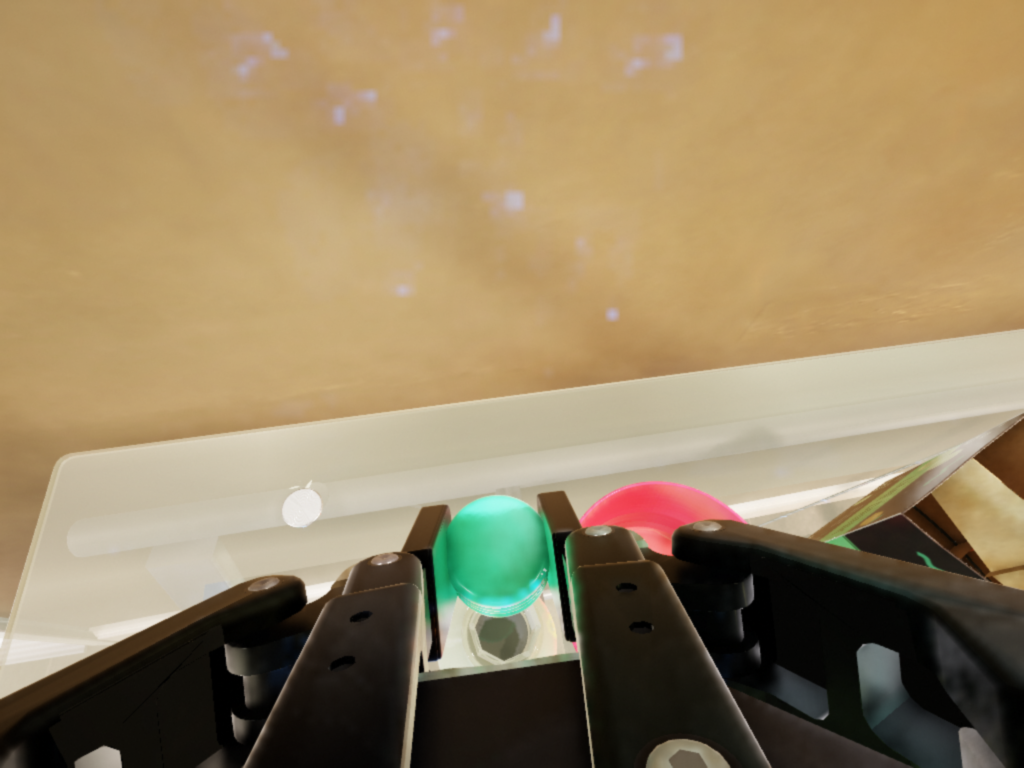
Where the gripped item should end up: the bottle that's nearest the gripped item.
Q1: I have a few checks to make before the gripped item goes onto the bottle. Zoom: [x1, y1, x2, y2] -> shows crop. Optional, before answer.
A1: [390, 450, 650, 710]
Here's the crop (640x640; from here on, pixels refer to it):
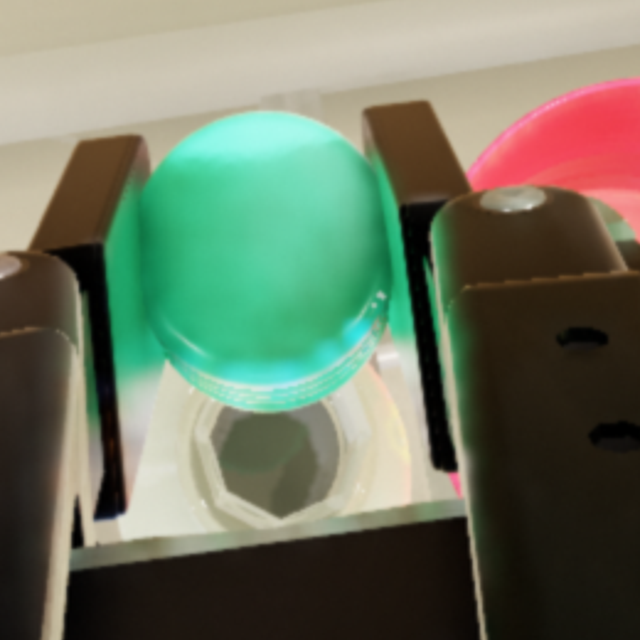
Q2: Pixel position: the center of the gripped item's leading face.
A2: [270, 280]
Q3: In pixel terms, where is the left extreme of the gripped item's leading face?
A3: [148, 281]
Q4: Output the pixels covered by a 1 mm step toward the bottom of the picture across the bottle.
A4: 9.5
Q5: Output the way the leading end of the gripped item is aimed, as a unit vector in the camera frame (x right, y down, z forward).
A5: [0.03, 0.56, 0.83]
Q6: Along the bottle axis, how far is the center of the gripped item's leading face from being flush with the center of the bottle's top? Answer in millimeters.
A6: Can't tell exactly from nearly end-on: roughly 15 to 32 mm. A side view would help.
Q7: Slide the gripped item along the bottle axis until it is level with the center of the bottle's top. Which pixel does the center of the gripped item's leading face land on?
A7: [263, 317]
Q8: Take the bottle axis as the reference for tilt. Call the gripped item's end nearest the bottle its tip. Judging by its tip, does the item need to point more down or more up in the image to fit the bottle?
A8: up
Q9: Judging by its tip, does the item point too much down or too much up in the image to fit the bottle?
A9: down
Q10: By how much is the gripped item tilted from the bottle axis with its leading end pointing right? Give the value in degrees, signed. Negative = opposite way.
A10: 5
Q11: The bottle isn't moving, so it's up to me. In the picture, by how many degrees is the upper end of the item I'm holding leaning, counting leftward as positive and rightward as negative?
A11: 5°
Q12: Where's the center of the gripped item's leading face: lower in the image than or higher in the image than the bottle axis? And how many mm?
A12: Higher, 12.5 mm
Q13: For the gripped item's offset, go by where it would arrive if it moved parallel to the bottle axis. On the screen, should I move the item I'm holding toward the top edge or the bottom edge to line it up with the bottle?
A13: bottom
